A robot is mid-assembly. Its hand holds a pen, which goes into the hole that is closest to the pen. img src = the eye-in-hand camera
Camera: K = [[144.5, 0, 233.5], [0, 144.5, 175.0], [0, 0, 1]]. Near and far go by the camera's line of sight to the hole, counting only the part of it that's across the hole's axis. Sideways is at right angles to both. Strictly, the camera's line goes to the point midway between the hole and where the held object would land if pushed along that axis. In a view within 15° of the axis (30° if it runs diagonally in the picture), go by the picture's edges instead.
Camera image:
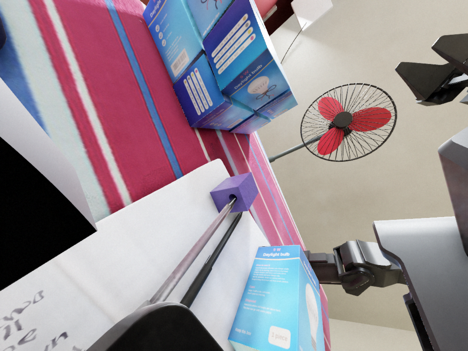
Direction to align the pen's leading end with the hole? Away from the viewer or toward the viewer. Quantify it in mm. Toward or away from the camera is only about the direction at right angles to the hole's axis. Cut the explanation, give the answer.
2.0 mm away
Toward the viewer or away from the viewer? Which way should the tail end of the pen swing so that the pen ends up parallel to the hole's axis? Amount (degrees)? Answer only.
4° toward
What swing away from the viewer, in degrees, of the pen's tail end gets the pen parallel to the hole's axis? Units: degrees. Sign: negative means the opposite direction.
-4
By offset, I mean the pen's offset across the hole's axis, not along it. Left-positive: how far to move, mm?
2.6 mm
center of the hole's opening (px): (232, 198)
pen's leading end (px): (235, 198)
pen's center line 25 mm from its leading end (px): (225, 212)
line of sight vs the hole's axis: 39°
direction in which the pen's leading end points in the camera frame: [0.42, -0.41, 0.81]
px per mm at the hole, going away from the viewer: 0.7
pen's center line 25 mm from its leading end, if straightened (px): (225, 210)
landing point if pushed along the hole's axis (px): (235, 198)
